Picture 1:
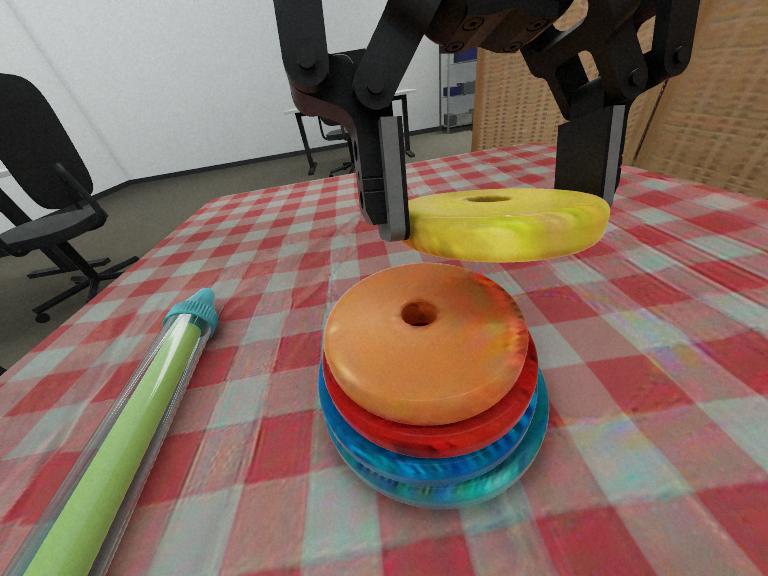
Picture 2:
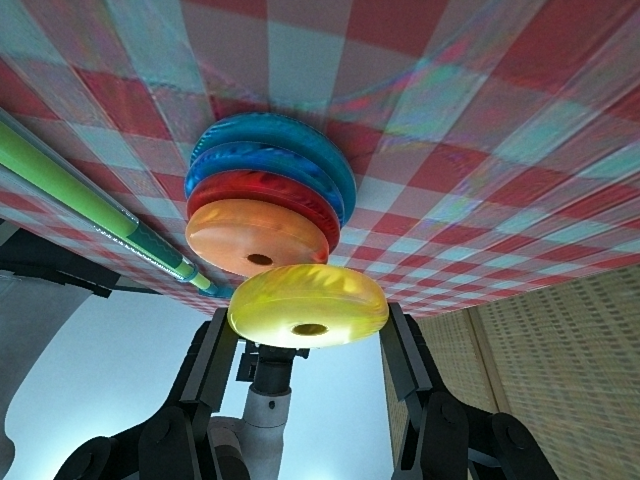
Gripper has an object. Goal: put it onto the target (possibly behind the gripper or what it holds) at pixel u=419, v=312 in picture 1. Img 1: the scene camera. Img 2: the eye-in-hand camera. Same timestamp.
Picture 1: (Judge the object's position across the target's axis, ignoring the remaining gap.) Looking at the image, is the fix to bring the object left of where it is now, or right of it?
The fix is to bring it left.

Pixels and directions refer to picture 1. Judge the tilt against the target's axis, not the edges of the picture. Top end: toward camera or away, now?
away

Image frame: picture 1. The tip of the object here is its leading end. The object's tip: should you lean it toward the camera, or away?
away

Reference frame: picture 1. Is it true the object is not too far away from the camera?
No
